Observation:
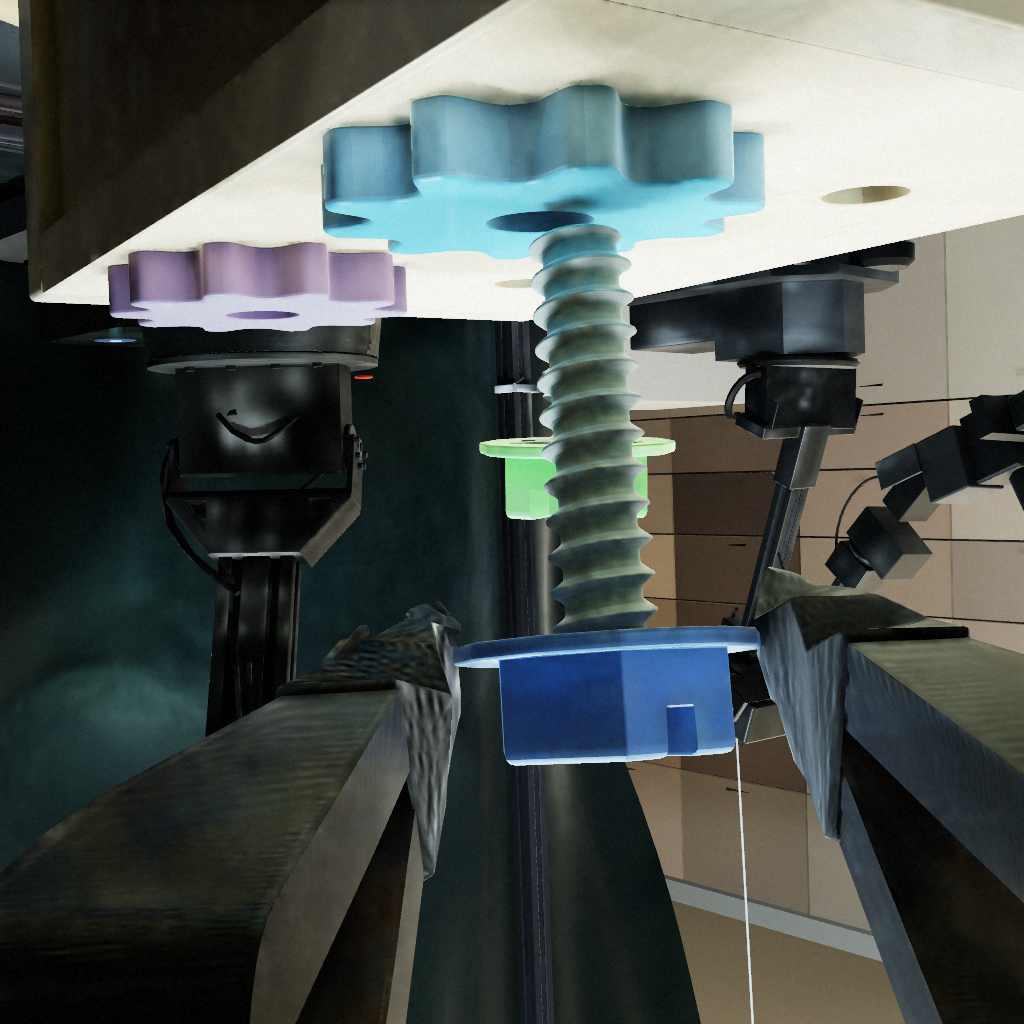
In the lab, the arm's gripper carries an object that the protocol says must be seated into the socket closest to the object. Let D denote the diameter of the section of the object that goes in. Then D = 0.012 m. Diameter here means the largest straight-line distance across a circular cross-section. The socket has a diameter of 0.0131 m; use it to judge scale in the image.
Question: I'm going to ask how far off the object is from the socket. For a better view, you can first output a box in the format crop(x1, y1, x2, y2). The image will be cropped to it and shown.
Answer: crop(350, 130, 890, 670)
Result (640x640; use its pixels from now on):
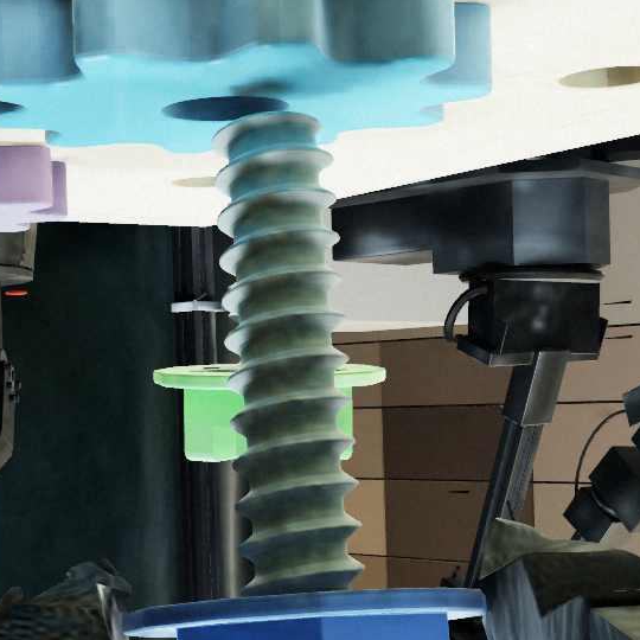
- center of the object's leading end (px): (265, 127)
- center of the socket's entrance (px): (225, 109)
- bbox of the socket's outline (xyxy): [161, 96, 289, 122]
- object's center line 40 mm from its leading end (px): (293, 531)
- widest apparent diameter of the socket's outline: 128 px
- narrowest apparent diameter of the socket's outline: 25 px
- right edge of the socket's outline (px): (289, 107)
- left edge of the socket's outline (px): (160, 112)
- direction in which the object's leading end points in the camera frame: [-0.06, -0.99, 0.16]
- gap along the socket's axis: 3.3 mm
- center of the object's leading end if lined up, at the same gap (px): (226, 142)
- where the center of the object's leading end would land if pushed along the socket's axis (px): (264, 93)
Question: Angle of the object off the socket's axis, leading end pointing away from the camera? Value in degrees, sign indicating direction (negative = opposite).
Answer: 11
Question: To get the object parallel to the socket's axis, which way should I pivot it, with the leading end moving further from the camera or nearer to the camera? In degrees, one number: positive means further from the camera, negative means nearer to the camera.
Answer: -11
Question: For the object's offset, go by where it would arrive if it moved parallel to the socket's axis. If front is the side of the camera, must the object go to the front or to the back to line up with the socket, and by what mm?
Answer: To the back, 7.4 mm.
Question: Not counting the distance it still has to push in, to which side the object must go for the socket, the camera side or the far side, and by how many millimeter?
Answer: To the far side, 7.4 mm.
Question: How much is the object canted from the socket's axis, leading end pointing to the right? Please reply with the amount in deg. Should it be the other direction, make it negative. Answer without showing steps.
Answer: -2
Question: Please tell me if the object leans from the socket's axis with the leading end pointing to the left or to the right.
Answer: left
